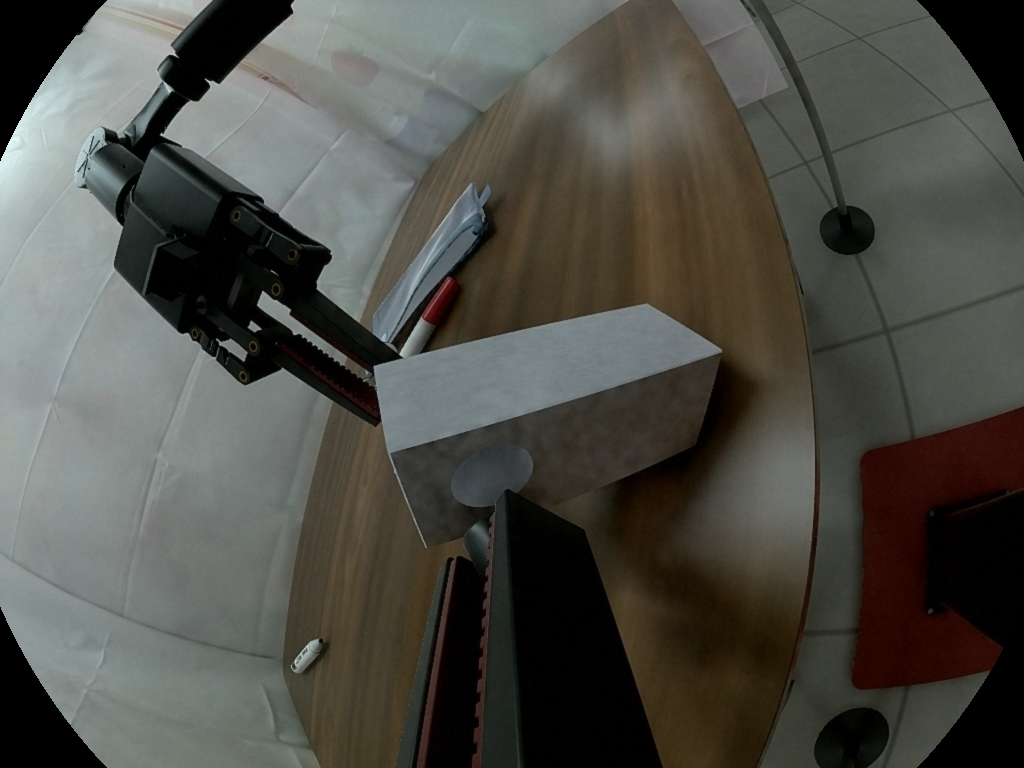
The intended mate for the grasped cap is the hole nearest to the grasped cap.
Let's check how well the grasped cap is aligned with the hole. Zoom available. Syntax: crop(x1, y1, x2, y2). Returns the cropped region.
crop(390, 400, 600, 610)
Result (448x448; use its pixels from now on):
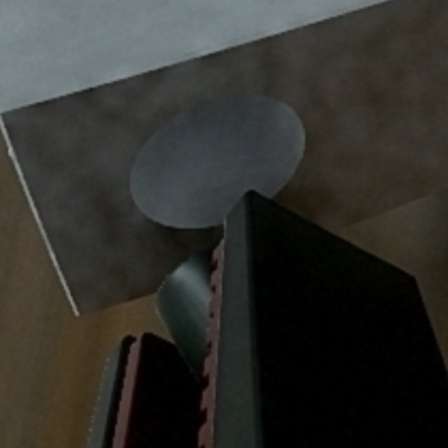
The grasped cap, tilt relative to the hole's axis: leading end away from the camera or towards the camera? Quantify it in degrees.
7° towards
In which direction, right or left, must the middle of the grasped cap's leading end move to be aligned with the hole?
right
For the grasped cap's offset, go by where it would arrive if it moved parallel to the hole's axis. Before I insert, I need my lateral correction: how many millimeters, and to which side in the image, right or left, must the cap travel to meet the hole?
5.6 mm, right
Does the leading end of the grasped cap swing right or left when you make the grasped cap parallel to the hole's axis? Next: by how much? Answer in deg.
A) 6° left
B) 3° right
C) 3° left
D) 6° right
D
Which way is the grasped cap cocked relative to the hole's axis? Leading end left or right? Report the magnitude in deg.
6° left
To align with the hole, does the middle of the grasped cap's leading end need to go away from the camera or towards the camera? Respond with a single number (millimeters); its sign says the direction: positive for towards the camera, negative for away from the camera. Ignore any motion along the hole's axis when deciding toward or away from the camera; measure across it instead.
11.1
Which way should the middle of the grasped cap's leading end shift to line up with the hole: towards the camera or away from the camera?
towards
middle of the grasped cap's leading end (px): [218, 276]
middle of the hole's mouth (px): [219, 165]
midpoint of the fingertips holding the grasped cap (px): [257, 343]
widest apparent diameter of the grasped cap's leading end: 142 px
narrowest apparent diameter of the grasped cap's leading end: 62 px
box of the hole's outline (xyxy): [130, 94, 305, 228]
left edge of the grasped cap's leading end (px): [156, 310]
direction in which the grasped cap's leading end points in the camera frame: [-0.48, -0.56, 0.67]
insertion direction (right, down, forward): [-0.37, -0.51, 0.78]
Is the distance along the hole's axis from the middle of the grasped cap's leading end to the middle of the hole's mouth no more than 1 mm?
no
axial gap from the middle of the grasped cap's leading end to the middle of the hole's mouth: 6.3 mm
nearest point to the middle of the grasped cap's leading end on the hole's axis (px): [239, 205]
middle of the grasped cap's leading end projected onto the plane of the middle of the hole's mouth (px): [201, 237]
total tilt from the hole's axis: 9°
